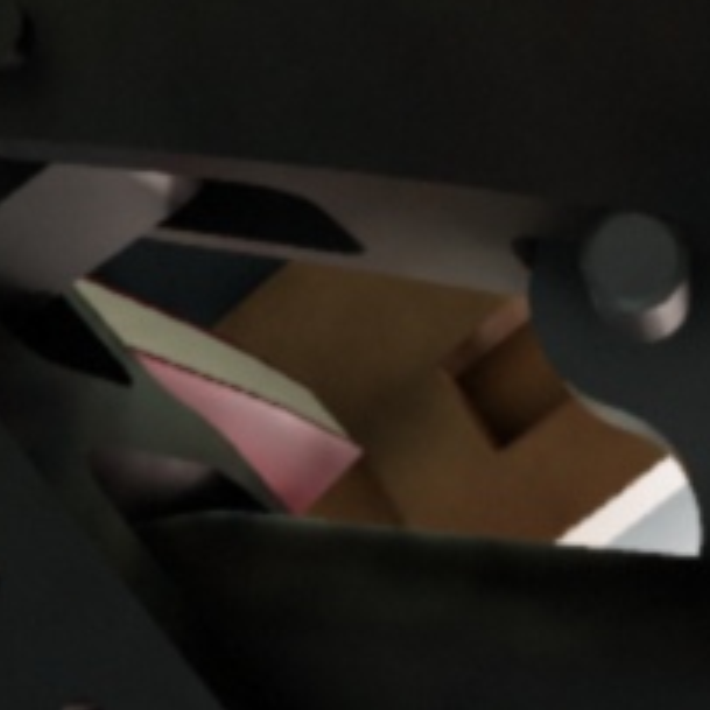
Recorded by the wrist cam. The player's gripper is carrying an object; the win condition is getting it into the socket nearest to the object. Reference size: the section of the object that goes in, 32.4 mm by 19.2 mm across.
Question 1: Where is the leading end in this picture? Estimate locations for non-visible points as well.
(275, 477)
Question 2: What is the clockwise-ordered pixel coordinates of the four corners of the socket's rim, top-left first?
(215, 537), (349, 431), (407, 525), (263, 631)
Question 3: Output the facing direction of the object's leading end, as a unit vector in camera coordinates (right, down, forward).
[0.55, 0.23, 0.80]
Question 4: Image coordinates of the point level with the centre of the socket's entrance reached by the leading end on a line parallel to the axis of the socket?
(324, 499)
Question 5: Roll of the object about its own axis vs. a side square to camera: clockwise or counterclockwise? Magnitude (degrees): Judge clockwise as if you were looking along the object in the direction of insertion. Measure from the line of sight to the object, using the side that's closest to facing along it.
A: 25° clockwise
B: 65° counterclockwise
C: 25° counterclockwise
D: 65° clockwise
A
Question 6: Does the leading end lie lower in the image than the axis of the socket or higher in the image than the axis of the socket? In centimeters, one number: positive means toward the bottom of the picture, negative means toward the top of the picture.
-0.76
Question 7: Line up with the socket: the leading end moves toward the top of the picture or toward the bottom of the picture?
Down
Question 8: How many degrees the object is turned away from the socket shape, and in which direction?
8° counterclockwise
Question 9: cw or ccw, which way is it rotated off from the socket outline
ccw
